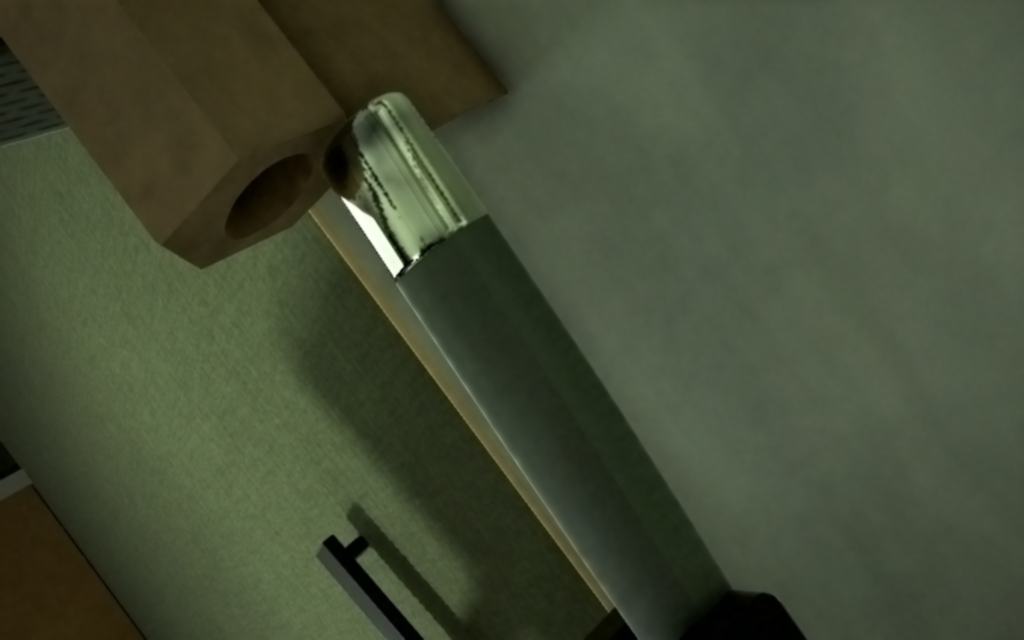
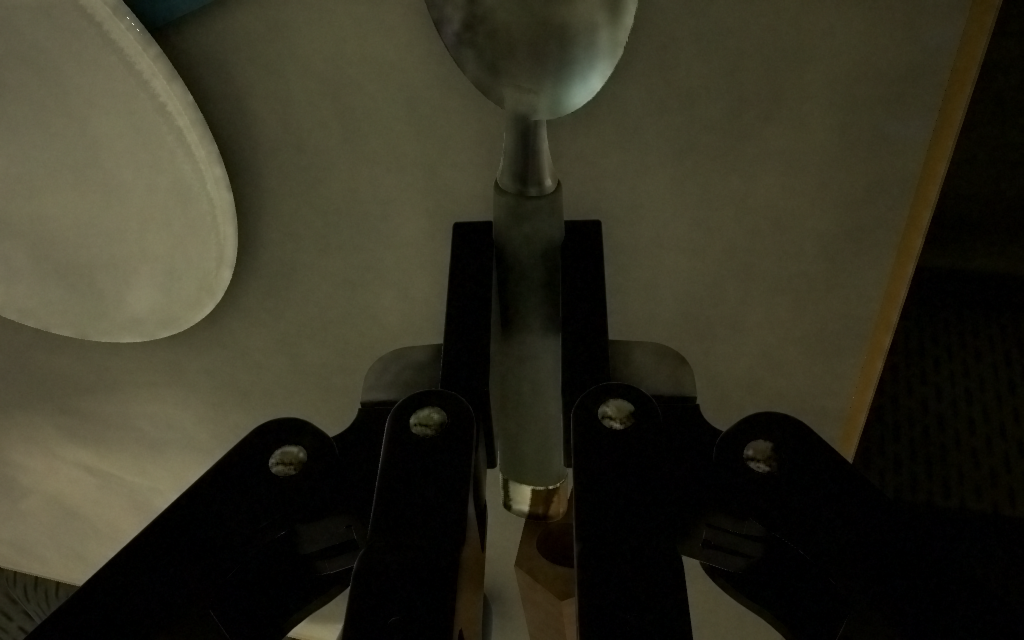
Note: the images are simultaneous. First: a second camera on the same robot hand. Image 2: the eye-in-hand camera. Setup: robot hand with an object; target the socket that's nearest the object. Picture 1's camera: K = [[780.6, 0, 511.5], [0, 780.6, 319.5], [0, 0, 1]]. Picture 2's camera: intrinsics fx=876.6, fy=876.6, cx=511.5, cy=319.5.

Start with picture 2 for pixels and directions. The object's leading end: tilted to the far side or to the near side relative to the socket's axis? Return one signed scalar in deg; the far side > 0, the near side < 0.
3
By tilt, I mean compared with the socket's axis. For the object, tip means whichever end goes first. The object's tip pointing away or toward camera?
away
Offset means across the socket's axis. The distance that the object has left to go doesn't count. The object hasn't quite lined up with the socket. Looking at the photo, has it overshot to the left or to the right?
It has overshot to the left.
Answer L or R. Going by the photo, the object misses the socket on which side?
L
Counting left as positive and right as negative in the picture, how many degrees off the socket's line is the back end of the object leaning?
-4°
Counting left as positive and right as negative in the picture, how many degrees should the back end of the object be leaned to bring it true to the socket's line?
4°
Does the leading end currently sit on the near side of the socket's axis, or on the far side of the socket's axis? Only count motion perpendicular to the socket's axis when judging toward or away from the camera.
far side
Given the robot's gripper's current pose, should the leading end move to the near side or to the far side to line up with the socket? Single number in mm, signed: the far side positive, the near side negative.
-11.5
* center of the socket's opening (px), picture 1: (269, 198)
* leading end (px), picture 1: (357, 127)
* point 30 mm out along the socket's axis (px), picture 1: (422, 399)
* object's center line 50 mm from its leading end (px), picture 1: (599, 489)
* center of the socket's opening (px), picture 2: (572, 545)
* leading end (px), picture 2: (534, 505)
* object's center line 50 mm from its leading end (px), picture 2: (531, 374)
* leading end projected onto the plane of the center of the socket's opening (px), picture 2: (534, 507)
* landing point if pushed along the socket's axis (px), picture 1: (352, 121)
